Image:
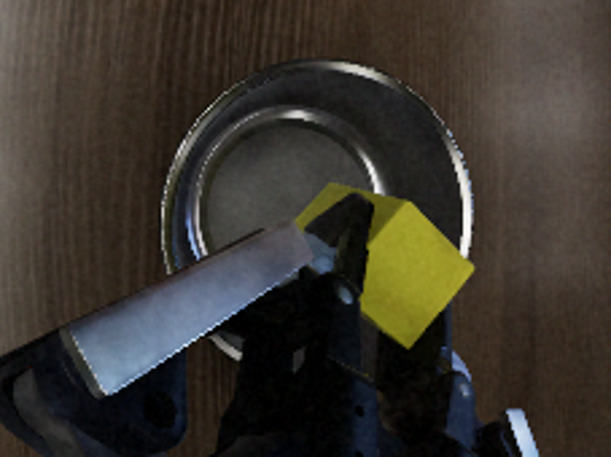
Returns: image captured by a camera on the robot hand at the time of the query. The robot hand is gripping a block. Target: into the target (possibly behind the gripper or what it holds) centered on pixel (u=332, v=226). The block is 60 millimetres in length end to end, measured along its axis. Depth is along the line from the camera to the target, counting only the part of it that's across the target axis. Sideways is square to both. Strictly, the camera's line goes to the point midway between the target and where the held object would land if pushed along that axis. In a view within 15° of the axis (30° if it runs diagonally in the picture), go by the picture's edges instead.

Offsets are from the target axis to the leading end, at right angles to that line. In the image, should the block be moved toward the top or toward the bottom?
Top
